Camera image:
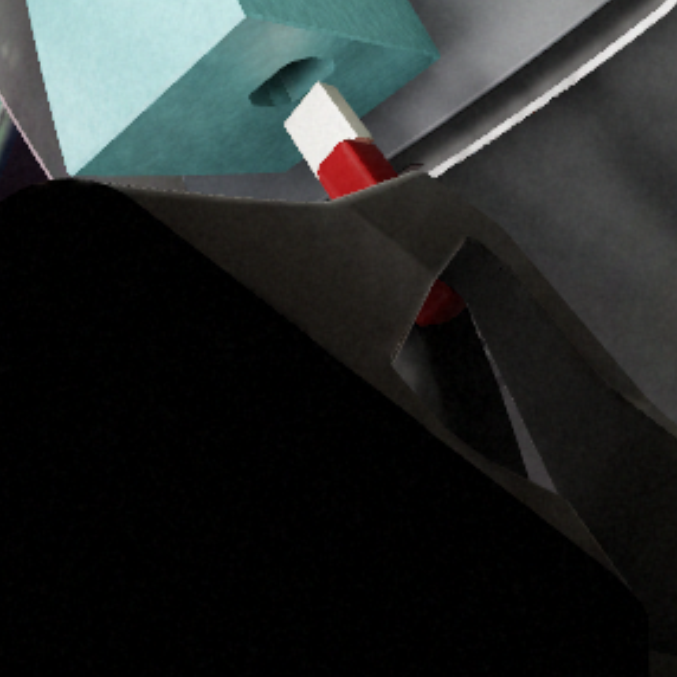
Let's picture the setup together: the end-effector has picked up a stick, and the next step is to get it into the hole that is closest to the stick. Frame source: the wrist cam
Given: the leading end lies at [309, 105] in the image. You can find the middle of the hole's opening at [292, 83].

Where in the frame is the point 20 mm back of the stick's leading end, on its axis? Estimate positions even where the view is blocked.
[386, 217]
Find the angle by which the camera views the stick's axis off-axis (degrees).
53
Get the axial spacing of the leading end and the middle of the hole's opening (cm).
0.42
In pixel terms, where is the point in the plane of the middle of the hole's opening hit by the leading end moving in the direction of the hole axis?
[296, 79]
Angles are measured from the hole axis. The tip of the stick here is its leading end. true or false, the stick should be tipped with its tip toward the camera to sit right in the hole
true
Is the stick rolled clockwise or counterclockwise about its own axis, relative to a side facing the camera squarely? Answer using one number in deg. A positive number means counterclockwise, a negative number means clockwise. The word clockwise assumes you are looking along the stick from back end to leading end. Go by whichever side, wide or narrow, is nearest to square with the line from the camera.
28
